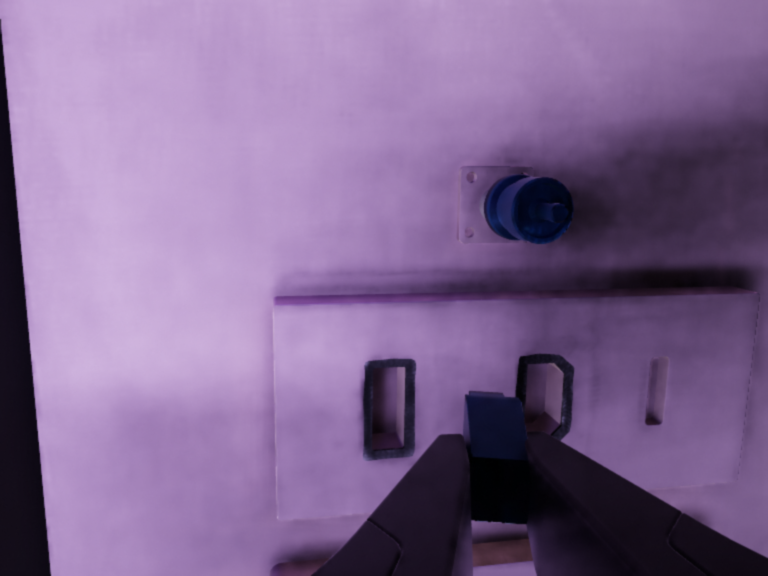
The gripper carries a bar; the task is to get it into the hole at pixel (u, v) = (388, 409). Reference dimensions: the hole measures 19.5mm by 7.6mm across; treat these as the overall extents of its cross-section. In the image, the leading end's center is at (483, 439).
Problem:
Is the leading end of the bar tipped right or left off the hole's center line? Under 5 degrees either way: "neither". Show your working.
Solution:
Leading end at (483, 439)
20 mm back along its center line: (495, 477)
If it were straight, that would be at (524, 491)
The difference has a component of 28.6 px left
At about 5.99 px/mm, that's 28.6 / 5.99 = 4.8 mm
Its tail end leans asin(4.8 / 20) = 14° that way, so its leading end points right
Answer: Right

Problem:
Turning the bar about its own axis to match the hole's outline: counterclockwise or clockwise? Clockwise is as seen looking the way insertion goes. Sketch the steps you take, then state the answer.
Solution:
Across its leading end, its midline runs from (466, 438) to (500, 440)
Matched to the hole, that would run from (466, 439) to (500, 440)
So it's rolled about 2° clockwise
Answer: Counterclockwise

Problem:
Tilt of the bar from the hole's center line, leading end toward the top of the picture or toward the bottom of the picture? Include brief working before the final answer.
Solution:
Leading end at (483, 439)
20 mm back along its center line: (495, 477)
If it were straight, that would be at (524, 491)
The difference has a component of 14.6 px toward the top of the picture
At about 5.84 px/mm, that's 14.6 / 5.84 = 2.5 mm
Its tail end leans asin(2.5 / 20) = 7° that way, so its leading end points toward the bottom of the picture
Answer: Down

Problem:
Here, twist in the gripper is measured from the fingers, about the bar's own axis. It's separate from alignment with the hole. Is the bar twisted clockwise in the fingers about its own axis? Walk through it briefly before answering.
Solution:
Across its leading end, its midline runs from (466, 438) to (500, 440)
Square in the fingers, that would run from (466, 440) to (500, 439)
So it's rolled about 6° clockwise
Answer: Yes

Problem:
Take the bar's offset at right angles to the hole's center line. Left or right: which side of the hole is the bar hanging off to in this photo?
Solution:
right

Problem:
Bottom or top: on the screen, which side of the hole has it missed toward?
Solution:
top

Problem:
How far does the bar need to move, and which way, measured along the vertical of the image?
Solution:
1.8 mm toward the bottom

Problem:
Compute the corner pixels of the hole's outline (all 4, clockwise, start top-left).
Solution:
(372, 367), (406, 366), (404, 449), (371, 451)

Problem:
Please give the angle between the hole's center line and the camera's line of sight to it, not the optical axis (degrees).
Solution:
24 degrees

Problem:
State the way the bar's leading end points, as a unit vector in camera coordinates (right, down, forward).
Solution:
[0.06, -0.06, 1.00]

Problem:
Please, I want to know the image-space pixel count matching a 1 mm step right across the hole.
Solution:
4.4

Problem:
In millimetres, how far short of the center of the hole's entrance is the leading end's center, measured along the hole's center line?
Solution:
23.2 mm

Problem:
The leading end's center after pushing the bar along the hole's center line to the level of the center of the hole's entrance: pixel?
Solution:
(448, 397)

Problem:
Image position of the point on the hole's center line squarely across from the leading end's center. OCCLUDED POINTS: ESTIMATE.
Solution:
(412, 454)
